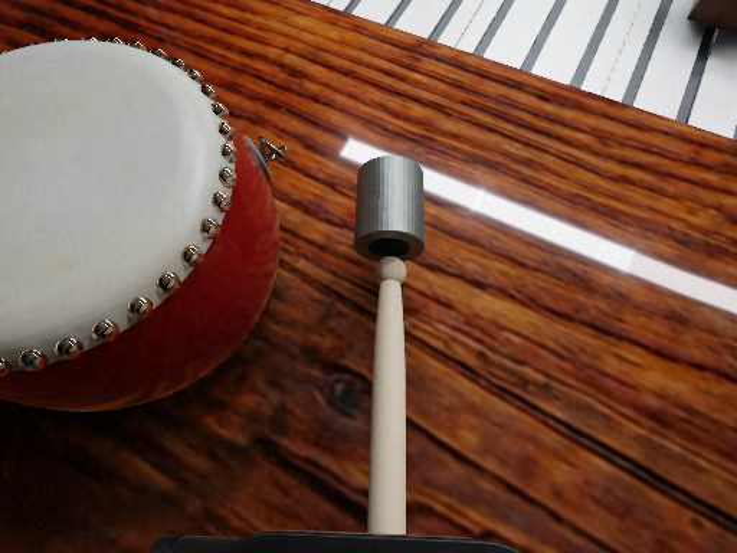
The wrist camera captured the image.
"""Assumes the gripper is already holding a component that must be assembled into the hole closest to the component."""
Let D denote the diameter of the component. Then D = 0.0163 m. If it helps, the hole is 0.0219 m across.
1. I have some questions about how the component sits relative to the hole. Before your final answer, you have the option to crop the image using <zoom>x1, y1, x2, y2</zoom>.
<zoom>280, 180, 480, 380</zoom>
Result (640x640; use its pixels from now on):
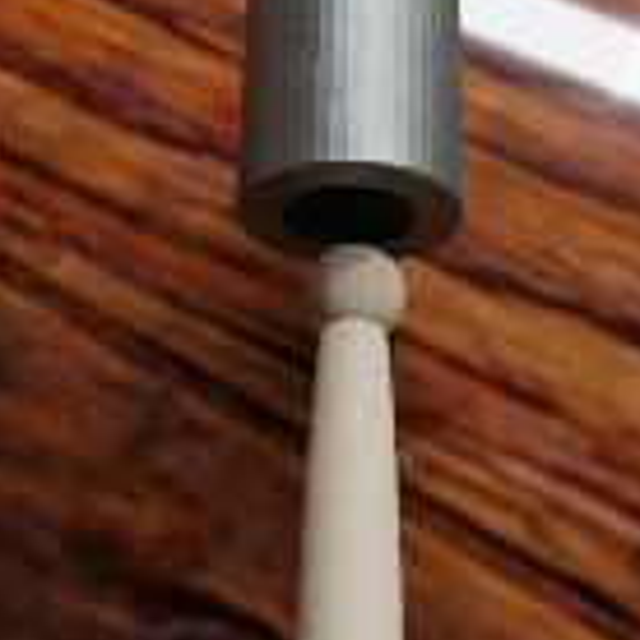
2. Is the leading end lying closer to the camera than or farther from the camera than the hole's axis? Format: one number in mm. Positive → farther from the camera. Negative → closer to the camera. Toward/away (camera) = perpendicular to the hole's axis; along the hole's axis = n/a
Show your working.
Leading end at (354, 251), hole at (349, 217)
Gap along the axis ≈ 2.5 mm
Pushed straight in, it lands at (354, 237)
Its miss has a component of 19.2 px farther from the camera
Scale that way ≈ 2.79 px/mm
Offset = 19.2 / 2.79 = 6.9 mm
Final answer: 6.9
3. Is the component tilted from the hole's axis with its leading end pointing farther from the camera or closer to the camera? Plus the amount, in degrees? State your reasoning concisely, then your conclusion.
If it were straight, the component would be seen about 65° from end-on
It's seen about 60° from end-on
Its tail end leans 65 - 60 = 5° closer to the camera, so its leading end points farther from the camera
Final answer: farther, 5°
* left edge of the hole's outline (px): (279, 216)
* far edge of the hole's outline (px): (348, 248)
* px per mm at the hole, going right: 6.4
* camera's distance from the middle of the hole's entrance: 22.6 cm
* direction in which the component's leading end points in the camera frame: [0.04, -0.88, 0.47]
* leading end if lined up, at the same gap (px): (349, 232)
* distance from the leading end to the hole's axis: 7.0 mm
